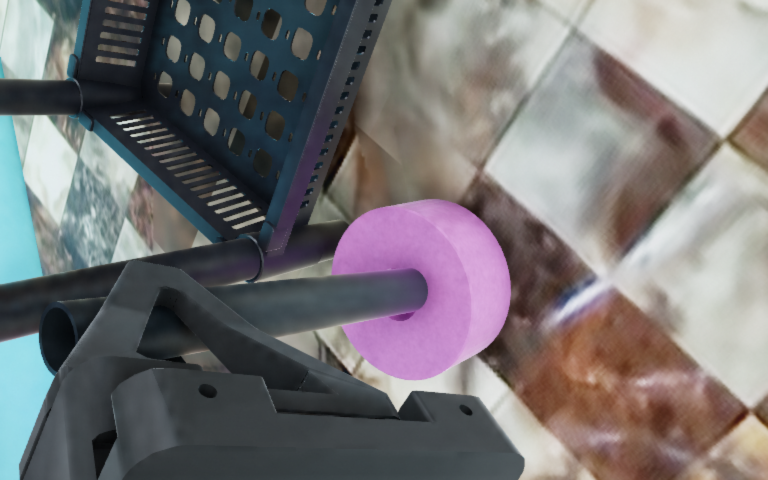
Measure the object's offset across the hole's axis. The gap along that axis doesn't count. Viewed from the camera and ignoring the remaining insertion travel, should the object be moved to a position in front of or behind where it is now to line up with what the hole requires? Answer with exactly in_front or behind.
behind

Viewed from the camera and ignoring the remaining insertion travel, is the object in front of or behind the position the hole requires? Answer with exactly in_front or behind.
in_front

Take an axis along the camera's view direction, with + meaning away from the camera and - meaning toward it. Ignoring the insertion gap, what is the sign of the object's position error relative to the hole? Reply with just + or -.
-

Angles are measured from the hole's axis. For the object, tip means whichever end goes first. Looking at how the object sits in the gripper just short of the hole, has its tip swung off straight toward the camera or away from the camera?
Its tip has swung 4° away from the camera.

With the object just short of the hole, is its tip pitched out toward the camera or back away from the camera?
Back away from the camera

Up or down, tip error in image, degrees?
Down 6°

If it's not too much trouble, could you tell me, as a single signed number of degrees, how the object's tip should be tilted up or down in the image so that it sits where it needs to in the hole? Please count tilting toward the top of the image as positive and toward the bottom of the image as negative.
+6°
